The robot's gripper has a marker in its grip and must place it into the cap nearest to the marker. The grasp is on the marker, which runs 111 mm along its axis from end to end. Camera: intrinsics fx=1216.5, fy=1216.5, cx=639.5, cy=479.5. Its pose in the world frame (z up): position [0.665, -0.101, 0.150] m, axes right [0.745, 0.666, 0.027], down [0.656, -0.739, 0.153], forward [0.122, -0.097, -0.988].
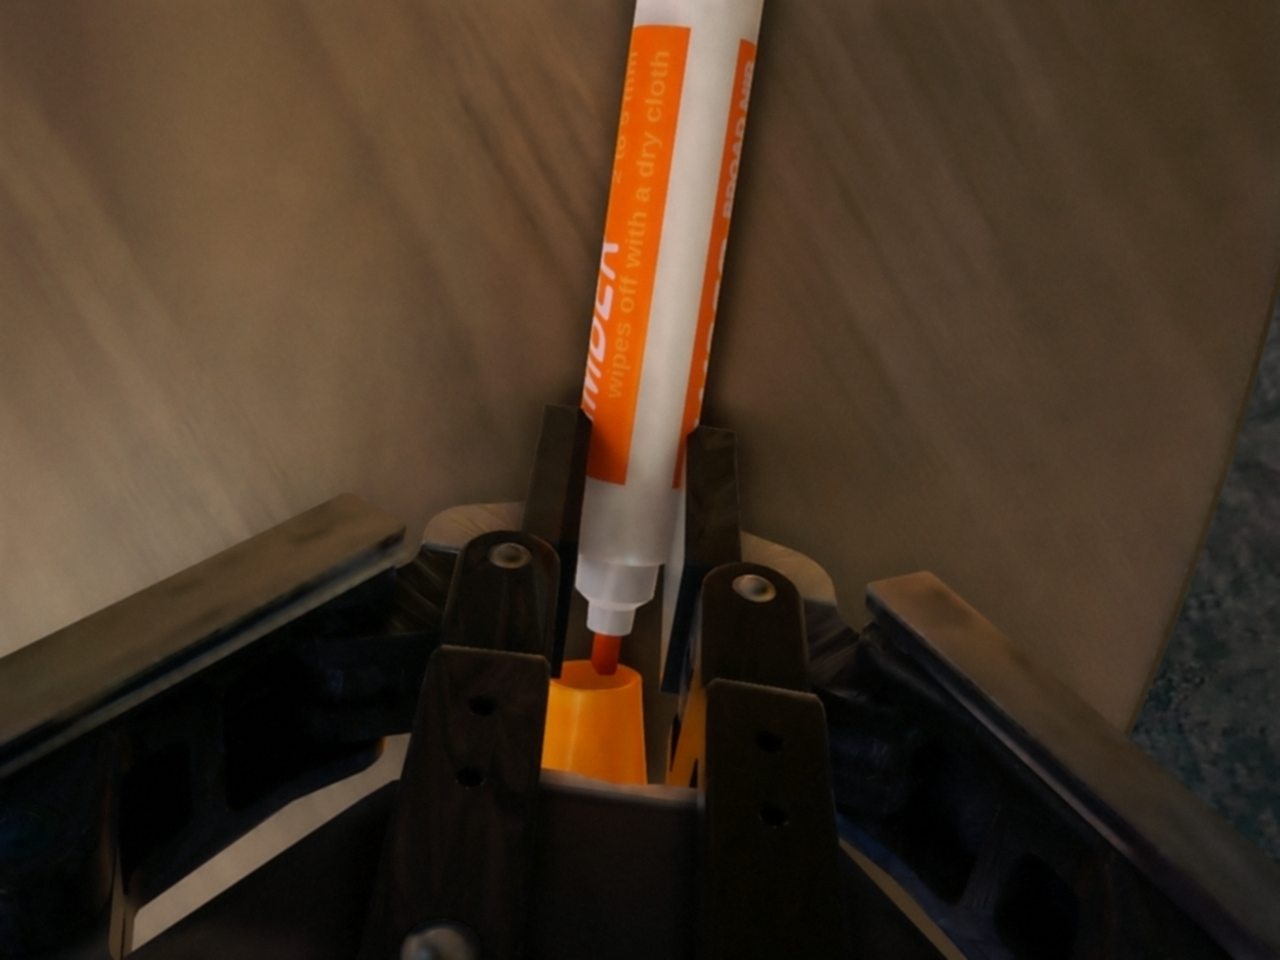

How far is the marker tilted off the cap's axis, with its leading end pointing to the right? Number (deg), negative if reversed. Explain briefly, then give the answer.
Leading end at [602, 671]
50 mm back along its center line: [649, 349]
If it were straight, that would be at [618, 345]
The difference has a component of 30.8 px to the right
At about 6.8 px/mm, that's 30.8 / 6.8 = 4.5 mm
Its rear end leans asin(4.5 / 50) = 5° that way, so its leading end points to the left
So: -5

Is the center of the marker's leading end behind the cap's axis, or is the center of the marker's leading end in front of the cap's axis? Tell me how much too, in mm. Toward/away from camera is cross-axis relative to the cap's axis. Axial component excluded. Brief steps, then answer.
Leading end at [602, 671], cap at [590, 675]
Gap along the axis ≈ 0.6 mm
Pushed straight in, it lands at [602, 674]
Its miss has a component of 1.0 px away from the viewer
Scale that way ≈ 2.02 px/mm
Offset = 1.0 / 2.02 = 0.5 mm
So: behind, 0.5 mm

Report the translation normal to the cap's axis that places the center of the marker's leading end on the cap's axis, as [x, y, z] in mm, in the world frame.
[-1.4, -1.1, 0.5]

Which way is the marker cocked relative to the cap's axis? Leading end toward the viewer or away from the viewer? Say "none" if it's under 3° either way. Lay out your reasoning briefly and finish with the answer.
If it were straight, the marker would be seen about 72° from end-on
It's seen about 70° from end-on
Its rear end leans 72 - 70 = 2° toward the viewer, so its leading end points away from the viewer
So: none

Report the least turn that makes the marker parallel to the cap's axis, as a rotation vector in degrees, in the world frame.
[-2, -2, 5]

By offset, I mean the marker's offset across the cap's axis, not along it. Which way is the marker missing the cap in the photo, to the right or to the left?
It's missing it to the right.

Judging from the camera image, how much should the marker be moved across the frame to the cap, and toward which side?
1.8 mm toward the left
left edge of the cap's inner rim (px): [548, 673]
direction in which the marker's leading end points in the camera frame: [-0.14, 0.97, 0.19]
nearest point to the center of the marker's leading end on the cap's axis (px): [590, 671]
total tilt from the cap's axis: 6°
